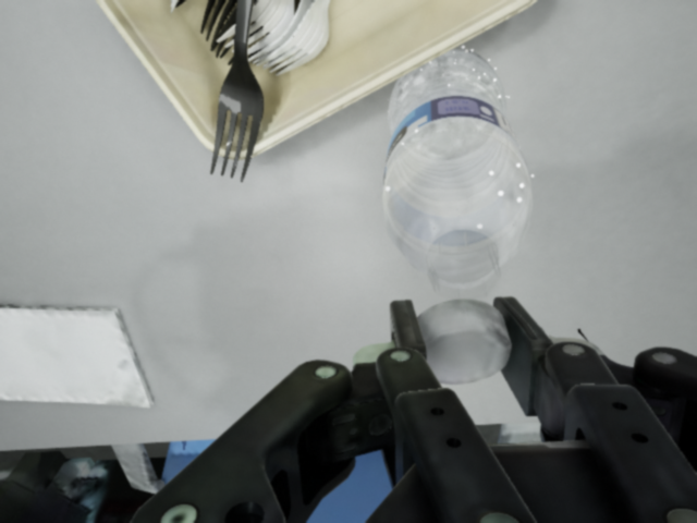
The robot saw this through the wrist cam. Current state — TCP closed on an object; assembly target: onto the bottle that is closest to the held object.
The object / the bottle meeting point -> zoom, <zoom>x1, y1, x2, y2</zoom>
<zoom>390, 200, 580, 390</zoom>
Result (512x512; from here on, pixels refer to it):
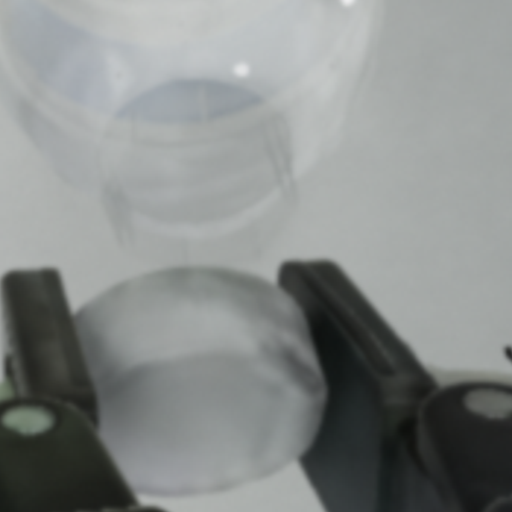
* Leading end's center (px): (178, 344)
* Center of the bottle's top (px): (198, 201)
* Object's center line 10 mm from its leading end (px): (193, 415)
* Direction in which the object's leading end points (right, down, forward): [-0.02, -0.71, 0.71]
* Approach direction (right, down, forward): [0.12, -0.56, 0.82]
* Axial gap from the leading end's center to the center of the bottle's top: 17 mm
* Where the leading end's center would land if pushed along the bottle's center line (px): (171, 255)
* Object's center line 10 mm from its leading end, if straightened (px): (182, 404)
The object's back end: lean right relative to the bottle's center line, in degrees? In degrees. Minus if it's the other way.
6
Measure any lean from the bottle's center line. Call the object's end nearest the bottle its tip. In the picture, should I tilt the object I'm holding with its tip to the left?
No
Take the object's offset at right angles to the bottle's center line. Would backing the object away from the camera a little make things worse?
Yes
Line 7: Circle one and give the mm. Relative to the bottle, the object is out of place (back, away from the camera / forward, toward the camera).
Back, away from the camera, 8 mm
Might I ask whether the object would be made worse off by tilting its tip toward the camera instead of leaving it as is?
Yes
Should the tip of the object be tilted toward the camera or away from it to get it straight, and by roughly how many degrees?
Away from the camera, 12°
